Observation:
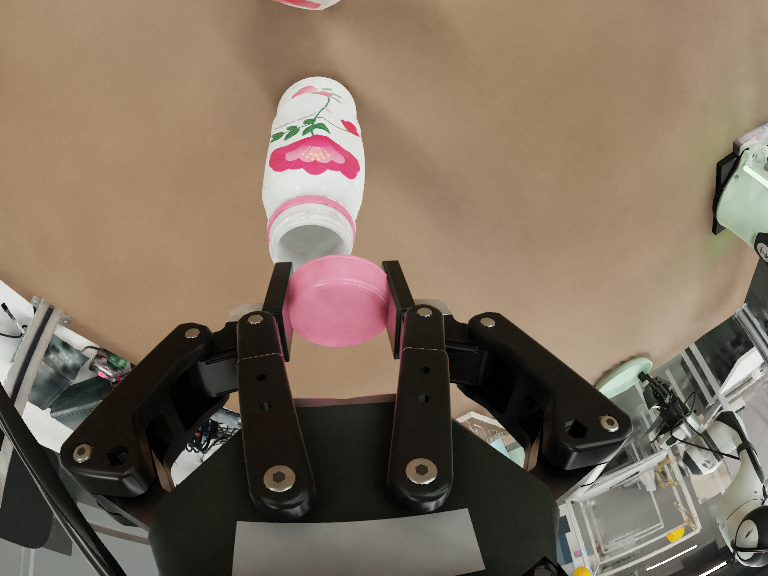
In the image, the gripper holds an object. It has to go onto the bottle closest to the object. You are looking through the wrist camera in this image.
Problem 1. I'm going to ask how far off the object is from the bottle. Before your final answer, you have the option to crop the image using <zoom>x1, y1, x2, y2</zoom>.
<zoom>230, 160, 450, 380</zoom>
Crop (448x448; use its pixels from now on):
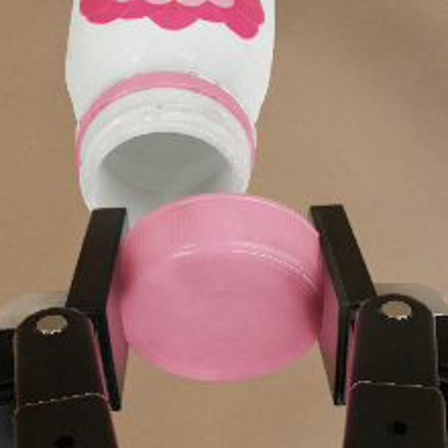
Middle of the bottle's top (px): (164, 190)
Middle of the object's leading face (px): (221, 274)
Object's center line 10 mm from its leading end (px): (223, 313)
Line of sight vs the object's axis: 47 degrees
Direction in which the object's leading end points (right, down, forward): [-0.12, -0.71, 0.69]
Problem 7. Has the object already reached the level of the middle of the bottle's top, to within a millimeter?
No
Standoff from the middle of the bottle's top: 24.1 mm
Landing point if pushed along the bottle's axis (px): (216, 192)
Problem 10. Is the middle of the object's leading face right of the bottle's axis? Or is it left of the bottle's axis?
Right
